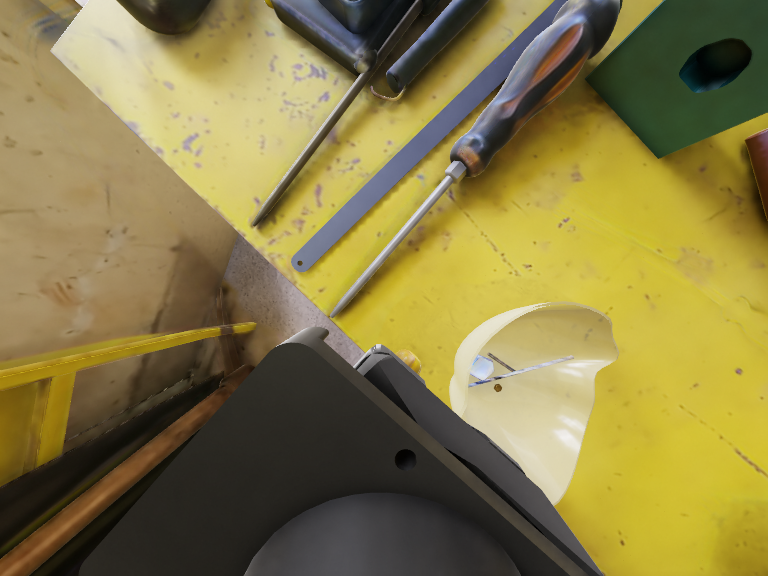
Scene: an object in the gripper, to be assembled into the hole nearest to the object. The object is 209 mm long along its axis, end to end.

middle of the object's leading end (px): x=414, y=355
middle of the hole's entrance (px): x=711, y=67
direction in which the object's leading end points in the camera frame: [0.66, -0.75, -0.05]
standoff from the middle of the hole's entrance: 210.0 mm
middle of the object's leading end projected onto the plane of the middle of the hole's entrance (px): x=688, y=94
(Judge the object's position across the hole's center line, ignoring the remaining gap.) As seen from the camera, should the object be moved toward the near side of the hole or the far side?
near
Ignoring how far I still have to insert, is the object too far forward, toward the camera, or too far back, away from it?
It's too far back.
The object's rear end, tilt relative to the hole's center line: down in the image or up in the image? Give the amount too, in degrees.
down, 4°
